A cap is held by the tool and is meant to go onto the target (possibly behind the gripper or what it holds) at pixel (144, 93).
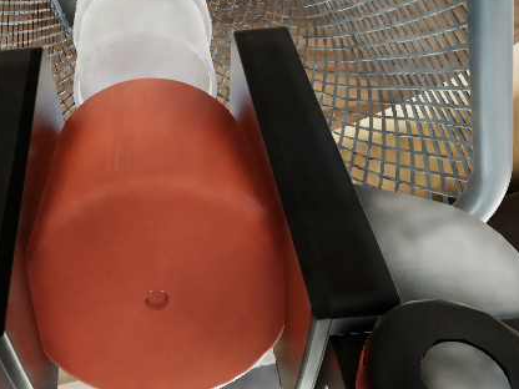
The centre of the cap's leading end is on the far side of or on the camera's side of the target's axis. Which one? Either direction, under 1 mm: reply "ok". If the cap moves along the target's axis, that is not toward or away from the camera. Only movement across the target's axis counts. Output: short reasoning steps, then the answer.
Leading end at [151, 169], target at [144, 93]
Gap along the axis ≈ 17.5 mm
Pushed straight on, it lands at [147, 96]
Its miss has a component of 3.3 px away from the camera
Scale that way ≈ 5.13 px/mm
Offset = 3.3 / 5.13 = 0.6 mm
So: ok
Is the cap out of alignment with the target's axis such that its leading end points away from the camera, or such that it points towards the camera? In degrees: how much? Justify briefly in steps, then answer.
If it were straight, the cap would be seen about 42° from end-on
It's seen about 28° from end-on
Its tail end leans 42 - 28 = 14° towards the camera, so its leading end points away from the camera
So: Away, 14°
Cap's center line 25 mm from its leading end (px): [156, 294]
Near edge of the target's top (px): [141, 29]
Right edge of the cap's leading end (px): [249, 165]
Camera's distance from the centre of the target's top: 9.3 cm
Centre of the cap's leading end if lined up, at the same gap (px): [148, 166]
